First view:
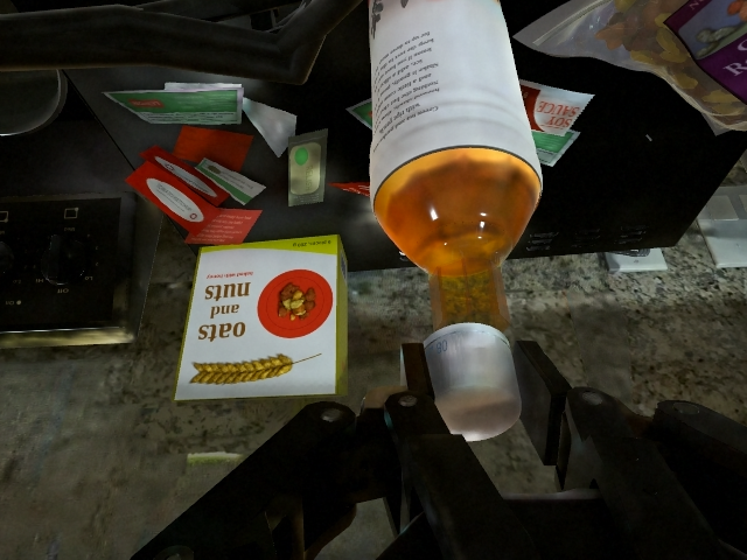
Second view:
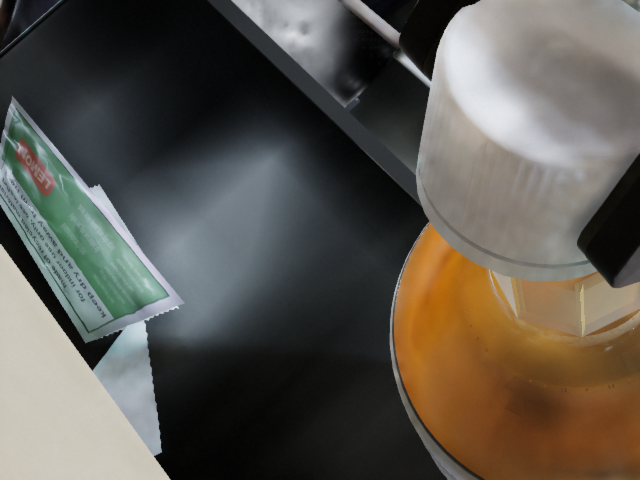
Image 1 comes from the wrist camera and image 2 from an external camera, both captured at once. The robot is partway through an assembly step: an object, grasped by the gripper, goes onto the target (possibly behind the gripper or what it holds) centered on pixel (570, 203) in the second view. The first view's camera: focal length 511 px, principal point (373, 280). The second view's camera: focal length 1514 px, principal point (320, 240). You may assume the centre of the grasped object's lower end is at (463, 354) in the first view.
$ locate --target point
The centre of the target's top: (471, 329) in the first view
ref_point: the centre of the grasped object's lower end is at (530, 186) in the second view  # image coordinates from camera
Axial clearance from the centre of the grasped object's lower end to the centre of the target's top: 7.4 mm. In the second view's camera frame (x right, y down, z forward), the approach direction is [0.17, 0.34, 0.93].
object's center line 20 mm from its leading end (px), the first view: (471, 404)
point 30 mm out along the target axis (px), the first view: (485, 417)
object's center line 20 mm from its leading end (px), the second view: (559, 90)
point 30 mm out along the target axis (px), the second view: (567, 112)
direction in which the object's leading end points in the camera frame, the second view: [-0.06, 0.56, 0.83]
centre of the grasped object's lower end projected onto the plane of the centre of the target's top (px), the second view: (532, 206)
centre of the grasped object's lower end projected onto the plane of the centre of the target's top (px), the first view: (461, 334)
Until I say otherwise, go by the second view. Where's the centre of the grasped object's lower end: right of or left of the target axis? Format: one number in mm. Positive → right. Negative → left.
-5.2
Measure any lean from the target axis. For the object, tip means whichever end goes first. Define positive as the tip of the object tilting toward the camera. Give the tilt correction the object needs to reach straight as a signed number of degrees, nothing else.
-14.0
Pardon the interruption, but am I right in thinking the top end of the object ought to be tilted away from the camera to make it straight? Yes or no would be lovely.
No
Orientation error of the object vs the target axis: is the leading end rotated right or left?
left
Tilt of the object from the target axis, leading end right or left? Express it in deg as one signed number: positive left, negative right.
+12.9
